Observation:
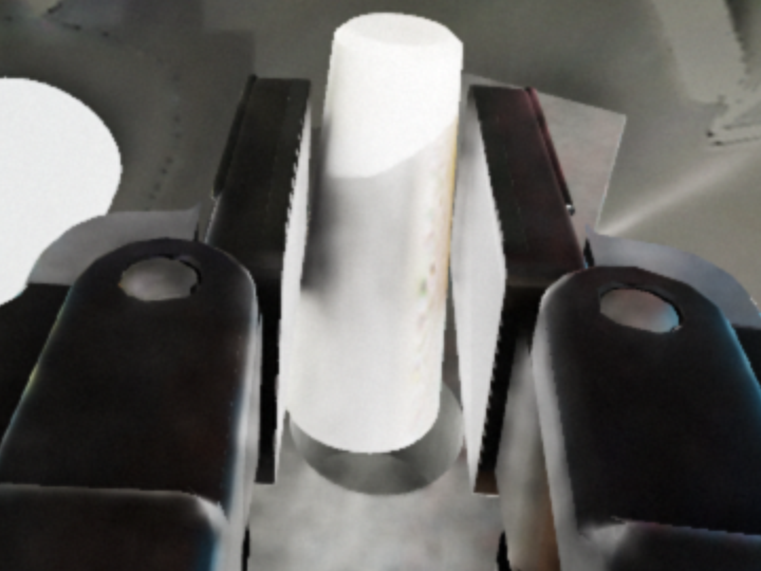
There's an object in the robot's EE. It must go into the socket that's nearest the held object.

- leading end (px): [360, 400]
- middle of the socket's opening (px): [377, 419]
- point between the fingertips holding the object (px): [383, 168]
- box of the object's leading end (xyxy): [283, 353, 438, 455]
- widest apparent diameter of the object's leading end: 156 px
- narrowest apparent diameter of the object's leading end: 101 px
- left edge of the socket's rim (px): [290, 408]
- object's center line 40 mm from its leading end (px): [395, 74]
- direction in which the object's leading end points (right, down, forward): [-0.07, 0.90, 0.42]
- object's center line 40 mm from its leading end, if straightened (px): [388, 113]
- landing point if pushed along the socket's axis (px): [357, 432]

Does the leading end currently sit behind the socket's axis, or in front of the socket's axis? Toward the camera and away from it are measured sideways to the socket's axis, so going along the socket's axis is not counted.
in front

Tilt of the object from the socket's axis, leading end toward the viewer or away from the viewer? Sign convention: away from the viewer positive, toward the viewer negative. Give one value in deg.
-12
